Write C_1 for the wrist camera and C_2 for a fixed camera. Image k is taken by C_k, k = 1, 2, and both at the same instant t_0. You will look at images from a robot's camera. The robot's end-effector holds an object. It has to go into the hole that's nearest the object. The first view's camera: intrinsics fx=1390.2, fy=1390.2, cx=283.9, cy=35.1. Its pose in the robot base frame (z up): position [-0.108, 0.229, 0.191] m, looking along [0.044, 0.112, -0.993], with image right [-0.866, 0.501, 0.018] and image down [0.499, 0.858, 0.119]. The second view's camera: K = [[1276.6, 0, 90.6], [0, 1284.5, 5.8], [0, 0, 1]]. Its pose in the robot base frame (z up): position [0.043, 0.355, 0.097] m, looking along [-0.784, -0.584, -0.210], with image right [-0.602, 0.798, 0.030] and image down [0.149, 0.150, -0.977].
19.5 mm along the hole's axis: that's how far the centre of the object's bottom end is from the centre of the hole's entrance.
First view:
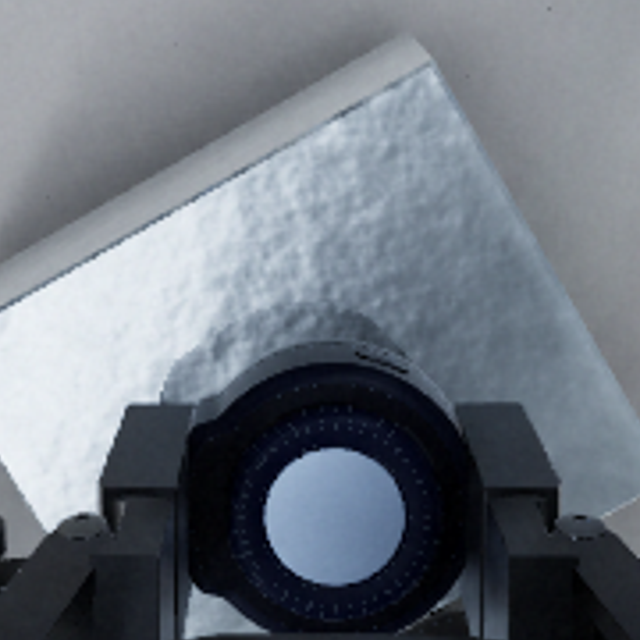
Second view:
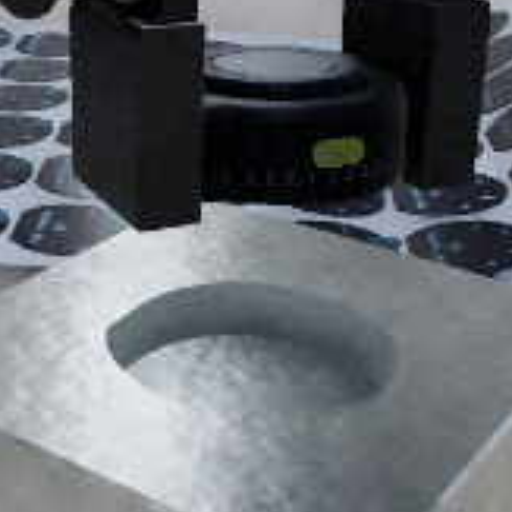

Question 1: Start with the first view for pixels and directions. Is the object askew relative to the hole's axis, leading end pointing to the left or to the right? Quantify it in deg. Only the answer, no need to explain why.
right, 1°
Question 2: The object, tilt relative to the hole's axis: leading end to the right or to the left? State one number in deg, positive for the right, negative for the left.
1
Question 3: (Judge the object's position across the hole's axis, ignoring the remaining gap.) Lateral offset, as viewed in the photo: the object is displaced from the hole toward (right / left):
Right
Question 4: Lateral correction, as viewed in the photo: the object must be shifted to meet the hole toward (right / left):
Left
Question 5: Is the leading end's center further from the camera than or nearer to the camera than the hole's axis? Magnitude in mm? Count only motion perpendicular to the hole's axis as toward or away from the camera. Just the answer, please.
nearer, 3.2 mm
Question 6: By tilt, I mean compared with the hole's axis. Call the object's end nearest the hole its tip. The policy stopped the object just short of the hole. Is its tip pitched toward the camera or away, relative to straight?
Its tip is pitched away from the camera.
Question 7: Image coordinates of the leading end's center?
[322, 471]
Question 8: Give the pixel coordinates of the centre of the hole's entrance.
[293, 429]
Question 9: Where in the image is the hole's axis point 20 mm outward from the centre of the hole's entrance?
[298, 504]
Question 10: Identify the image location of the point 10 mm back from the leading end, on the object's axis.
[325, 508]
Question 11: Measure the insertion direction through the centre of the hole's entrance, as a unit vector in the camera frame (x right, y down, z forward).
[-0.02, -0.12, 0.99]
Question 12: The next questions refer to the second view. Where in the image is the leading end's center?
[266, 167]
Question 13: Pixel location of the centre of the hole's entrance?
[251, 342]
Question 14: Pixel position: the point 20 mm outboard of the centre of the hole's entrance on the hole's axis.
[261, 175]
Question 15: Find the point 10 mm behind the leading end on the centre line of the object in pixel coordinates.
[266, 82]
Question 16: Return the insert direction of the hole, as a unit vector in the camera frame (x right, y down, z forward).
[-0.03, 0.98, 0.21]
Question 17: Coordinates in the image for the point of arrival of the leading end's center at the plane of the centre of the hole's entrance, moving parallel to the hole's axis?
[256, 325]
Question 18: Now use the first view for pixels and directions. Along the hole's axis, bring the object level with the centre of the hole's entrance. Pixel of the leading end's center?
[315, 402]
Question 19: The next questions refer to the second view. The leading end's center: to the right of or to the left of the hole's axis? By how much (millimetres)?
right, 0.5 mm
